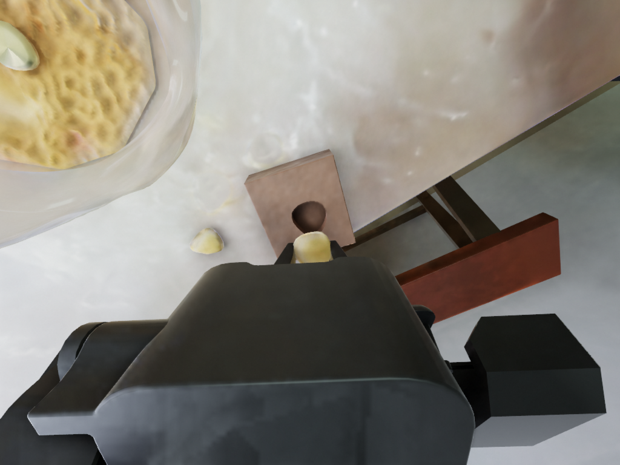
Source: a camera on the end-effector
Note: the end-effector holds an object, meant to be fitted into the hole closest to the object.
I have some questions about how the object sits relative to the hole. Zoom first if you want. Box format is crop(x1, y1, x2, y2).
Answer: crop(240, 180, 340, 280)
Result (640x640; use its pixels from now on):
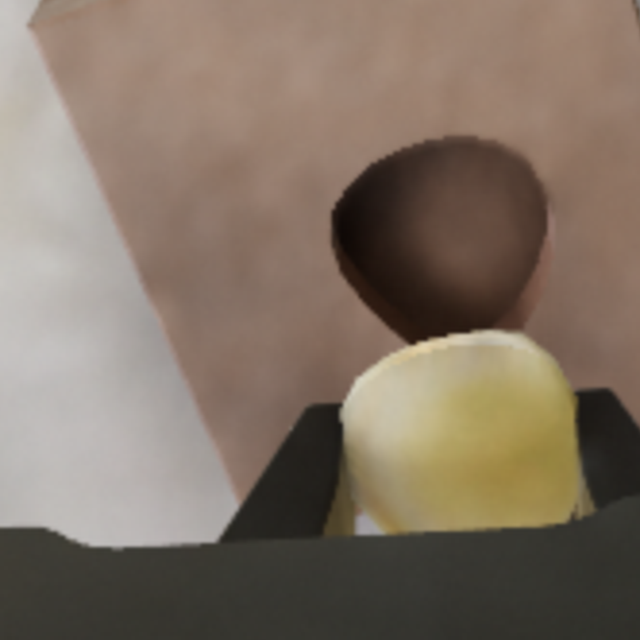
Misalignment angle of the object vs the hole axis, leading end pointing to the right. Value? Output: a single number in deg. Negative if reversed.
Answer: 4
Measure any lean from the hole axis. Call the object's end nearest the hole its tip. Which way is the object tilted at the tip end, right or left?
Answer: Right
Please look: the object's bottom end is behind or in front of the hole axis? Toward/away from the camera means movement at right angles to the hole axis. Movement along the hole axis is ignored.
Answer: Behind
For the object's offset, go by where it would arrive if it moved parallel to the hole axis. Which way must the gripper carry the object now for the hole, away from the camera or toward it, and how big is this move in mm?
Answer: Toward the camera, 5.1 mm.
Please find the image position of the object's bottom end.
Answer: [471, 430]
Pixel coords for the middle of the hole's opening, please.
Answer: [450, 253]
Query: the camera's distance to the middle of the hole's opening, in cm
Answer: 19.7 cm
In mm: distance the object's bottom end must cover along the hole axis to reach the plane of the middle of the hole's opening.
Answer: 32.7 mm
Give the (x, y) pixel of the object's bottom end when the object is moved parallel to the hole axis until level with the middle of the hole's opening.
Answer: [451, 292]
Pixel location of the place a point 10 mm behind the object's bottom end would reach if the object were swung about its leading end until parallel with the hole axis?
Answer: [479, 483]
